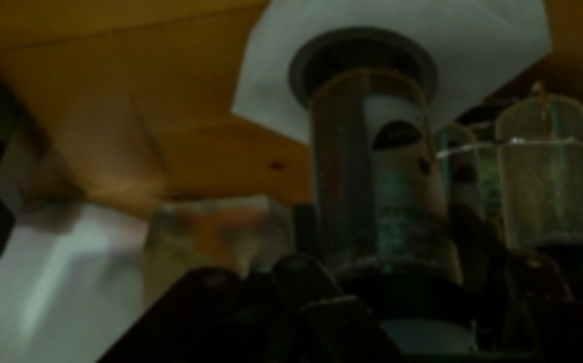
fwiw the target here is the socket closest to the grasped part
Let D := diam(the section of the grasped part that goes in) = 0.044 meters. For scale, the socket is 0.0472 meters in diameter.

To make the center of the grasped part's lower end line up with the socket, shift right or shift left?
Left
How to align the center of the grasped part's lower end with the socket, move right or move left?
Left
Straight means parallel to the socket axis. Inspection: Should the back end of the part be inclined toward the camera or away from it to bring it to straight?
The back end should be inclined 3° away from the camera.
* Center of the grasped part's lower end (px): [366, 107]
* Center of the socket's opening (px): [362, 83]
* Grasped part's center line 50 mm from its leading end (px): [379, 220]
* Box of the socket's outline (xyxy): [302, 38, 422, 121]
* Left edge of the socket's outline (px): [302, 80]
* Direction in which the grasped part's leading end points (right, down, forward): [-0.03, -0.80, 0.60]
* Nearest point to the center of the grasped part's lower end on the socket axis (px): [360, 106]
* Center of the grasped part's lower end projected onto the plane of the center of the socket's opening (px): [367, 84]
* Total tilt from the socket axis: 8°
